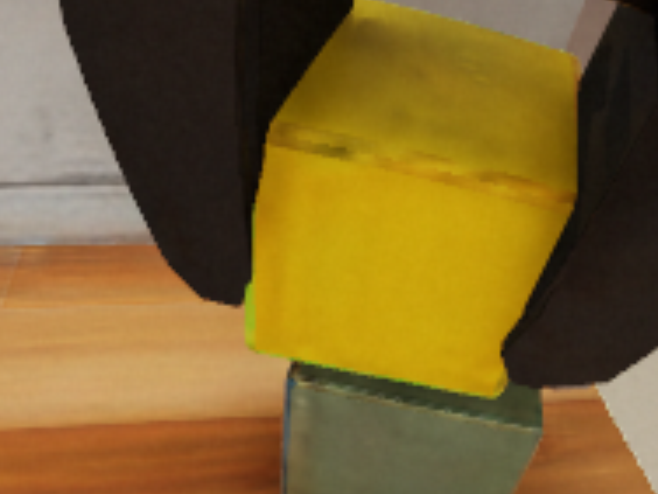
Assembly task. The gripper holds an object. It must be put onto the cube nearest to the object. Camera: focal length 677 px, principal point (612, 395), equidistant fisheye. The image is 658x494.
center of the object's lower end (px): (389, 284)
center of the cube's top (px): (429, 323)
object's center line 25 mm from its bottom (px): (437, 109)
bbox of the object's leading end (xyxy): [241, 186, 507, 405]
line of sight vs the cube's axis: 53°
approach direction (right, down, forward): [-0.37, 0.70, 0.61]
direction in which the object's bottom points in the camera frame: [-0.40, 0.55, 0.73]
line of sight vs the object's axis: 44°
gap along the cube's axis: 4.7 mm
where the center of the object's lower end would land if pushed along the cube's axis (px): (382, 314)
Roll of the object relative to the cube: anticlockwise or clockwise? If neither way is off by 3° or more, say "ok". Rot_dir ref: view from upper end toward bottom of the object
ok
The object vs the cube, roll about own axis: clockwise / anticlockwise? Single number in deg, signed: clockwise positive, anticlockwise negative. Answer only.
-2
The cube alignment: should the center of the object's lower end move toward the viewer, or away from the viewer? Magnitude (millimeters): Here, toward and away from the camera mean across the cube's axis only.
away, 0.4 mm
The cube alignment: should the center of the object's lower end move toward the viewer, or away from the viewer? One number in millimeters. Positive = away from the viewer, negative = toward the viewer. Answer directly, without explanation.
0.4
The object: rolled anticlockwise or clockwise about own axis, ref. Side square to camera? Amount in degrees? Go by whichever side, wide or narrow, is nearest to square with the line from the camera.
anticlockwise, 1°
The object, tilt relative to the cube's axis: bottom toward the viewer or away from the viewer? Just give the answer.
away
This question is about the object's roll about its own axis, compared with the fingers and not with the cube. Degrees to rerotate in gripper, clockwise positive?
+2°
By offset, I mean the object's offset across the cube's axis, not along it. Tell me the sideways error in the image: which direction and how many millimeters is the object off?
Left, 6.0 mm
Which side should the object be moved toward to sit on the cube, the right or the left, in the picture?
right
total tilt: 11°
